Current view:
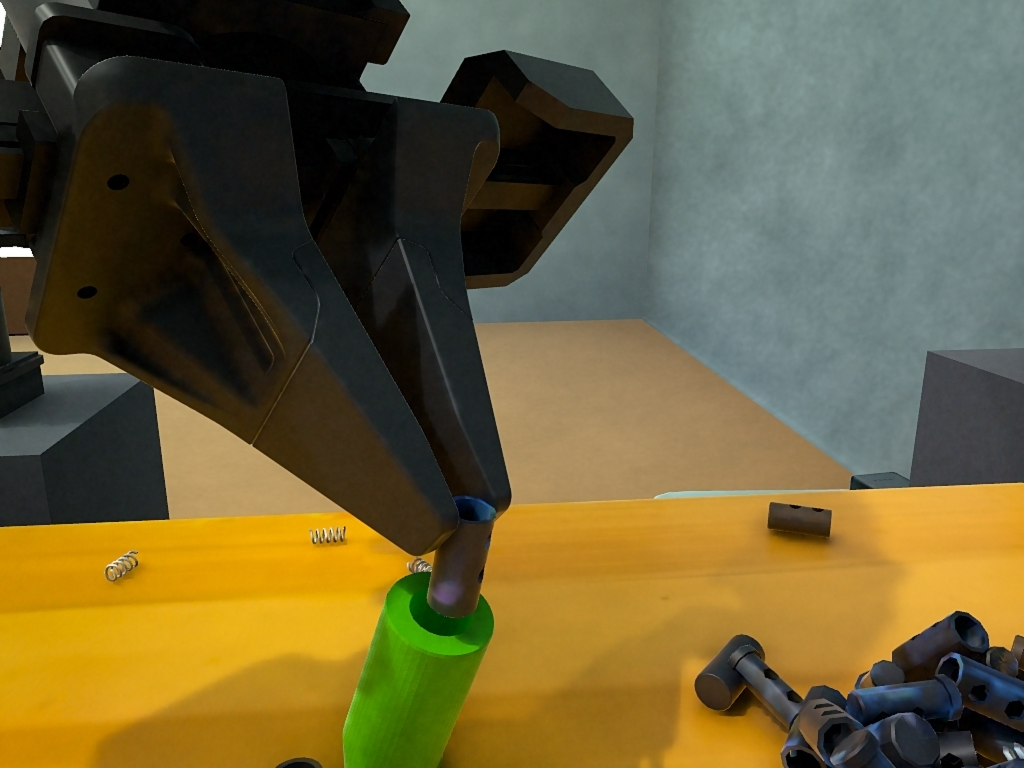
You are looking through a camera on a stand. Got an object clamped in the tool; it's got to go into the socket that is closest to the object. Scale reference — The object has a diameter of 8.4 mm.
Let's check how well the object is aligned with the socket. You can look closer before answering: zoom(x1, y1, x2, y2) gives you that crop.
zoom(320, 430, 570, 680)
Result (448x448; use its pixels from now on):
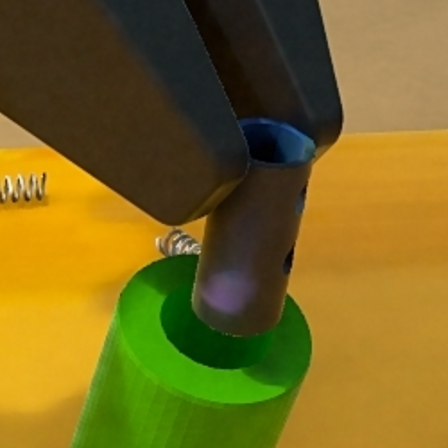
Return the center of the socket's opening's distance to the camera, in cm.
13.9 cm
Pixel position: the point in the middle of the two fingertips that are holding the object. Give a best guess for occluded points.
[263, 183]
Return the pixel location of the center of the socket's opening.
[216, 324]
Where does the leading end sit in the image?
[236, 309]
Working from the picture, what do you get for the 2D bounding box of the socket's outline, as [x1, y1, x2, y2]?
[159, 282, 272, 369]
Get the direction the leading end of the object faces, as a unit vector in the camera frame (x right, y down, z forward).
[-0.18, 0.92, 0.36]
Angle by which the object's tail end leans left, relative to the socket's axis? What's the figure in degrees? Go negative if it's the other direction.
8
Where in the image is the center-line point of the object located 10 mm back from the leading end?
[253, 218]
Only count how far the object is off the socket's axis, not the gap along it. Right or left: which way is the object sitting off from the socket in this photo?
right
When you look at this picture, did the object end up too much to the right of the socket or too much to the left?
right
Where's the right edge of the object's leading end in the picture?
[280, 320]
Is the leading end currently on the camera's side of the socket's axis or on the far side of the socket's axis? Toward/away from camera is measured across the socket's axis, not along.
Camera's side
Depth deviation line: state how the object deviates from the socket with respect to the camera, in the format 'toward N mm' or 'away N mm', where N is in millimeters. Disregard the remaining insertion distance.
toward 1.4 mm
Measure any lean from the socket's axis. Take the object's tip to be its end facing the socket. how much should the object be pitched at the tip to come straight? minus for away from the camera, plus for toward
-5°
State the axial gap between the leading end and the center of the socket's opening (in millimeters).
3.8
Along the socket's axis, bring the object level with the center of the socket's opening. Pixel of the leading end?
[225, 339]
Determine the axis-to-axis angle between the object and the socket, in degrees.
9
